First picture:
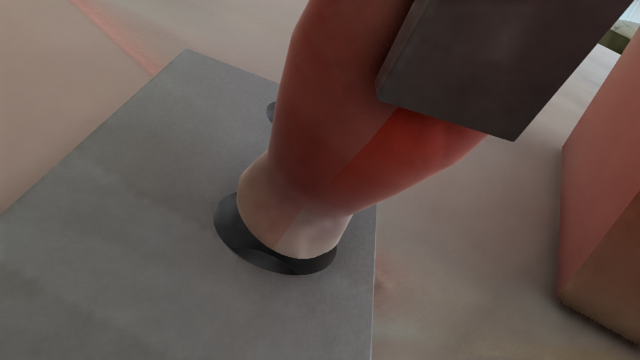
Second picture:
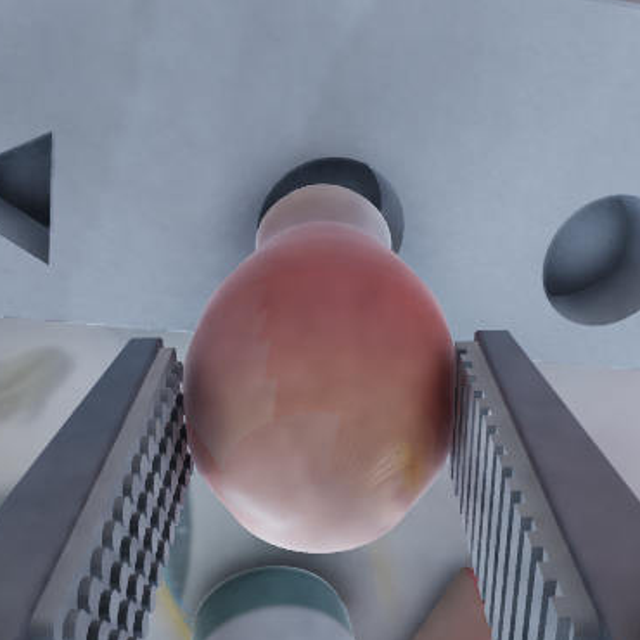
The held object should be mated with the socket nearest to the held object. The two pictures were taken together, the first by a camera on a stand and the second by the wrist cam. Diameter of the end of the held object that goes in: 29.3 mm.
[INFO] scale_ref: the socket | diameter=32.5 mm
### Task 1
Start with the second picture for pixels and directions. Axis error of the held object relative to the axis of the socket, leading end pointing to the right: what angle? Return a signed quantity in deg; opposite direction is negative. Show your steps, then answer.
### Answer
Leading end at [323, 242]
50 mm back along its center line: [321, 390]
If it were straight, that would be at [380, 337]
The difference has a component of 55.2 px to the left
At about 6.47 px/mm, that's 55.2 / 6.47 = 8.5 mm
Its rear end leans asin(8.5 / 50) = 10° that way, so its leading end points to the right
So: 10
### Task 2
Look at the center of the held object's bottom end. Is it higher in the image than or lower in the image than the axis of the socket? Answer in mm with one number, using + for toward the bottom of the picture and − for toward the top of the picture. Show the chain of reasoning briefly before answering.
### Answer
Leading end at [323, 242], socket at [331, 231]
Gap along the axis ≈ 7.4 mm
Pushed straight in, it lands at [317, 233]
Its miss has a component of 0.6 px toward the bottom of the picture
Scale that way ≈ 4.47 px/mm
Offset = 0.6 / 4.47 = 0.1 mm
So: 0.1
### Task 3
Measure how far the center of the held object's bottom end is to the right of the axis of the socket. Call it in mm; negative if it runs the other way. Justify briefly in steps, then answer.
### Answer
Leading end at [323, 242], socket at [331, 231]
Gap along the axis ≈ 7.4 mm
Pushed straight in, it lands at [317, 233]
Its miss has a component of 14.0 px to the left
Scale that way ≈ 4.53 px/mm
Offset = 14.0 / 4.53 = 3.1 mm
So: -3.1
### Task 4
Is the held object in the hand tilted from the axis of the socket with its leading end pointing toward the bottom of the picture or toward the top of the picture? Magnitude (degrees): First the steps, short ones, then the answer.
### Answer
Leading end at [323, 242]
50 mm back along its center line: [321, 390]
If it were straight, that would be at [380, 337]
The difference has a component of 53.9 px toward the bottom of the picture
At about 5.94 px/mm, that's 53.9 / 5.94 = 9.1 mm
Its rear end leans asin(9.1 / 50) = 10° that way, so its leading end points toward the top of the picture
So: 10° up
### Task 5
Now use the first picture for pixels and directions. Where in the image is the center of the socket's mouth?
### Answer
[276, 229]
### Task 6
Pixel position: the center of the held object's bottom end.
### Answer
[286, 213]
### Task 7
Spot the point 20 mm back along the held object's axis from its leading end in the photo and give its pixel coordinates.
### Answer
[329, 158]
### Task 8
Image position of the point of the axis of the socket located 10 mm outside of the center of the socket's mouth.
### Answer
[289, 197]
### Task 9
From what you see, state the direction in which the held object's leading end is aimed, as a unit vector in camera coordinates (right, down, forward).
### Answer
[-0.50, 0.64, 0.58]
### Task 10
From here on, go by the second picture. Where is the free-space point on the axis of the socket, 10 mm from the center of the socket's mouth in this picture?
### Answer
[340, 244]
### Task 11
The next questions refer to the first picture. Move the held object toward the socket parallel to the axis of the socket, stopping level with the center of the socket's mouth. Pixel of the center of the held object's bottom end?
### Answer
[276, 236]
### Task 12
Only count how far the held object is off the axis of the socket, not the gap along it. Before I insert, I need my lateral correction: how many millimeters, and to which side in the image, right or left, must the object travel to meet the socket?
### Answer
0.7 mm, left
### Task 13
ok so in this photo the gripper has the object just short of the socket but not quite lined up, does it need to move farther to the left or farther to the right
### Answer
farther to the left
